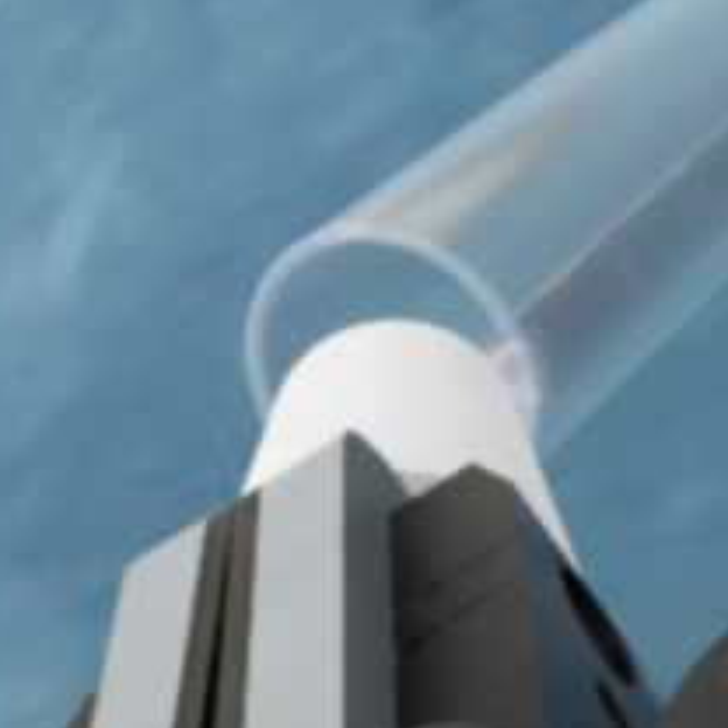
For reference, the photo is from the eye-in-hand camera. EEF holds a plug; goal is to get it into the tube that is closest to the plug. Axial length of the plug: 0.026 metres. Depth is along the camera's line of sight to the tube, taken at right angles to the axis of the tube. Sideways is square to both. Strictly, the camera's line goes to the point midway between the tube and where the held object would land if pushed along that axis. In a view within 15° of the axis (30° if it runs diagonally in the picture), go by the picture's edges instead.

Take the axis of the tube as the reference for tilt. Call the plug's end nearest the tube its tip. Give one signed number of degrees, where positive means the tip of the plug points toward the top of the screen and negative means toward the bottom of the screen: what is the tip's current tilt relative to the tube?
20
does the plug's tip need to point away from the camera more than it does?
no
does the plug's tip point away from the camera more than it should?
yes
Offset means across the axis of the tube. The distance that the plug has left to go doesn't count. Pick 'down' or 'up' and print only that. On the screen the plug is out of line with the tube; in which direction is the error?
down
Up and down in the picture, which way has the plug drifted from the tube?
Down
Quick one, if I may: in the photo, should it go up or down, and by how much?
Up, 2.6 mm
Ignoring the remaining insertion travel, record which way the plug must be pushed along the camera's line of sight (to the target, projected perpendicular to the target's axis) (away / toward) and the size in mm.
Away, 2.5 mm
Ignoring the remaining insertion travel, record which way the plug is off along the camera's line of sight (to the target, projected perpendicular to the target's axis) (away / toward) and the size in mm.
Toward, 2.5 mm
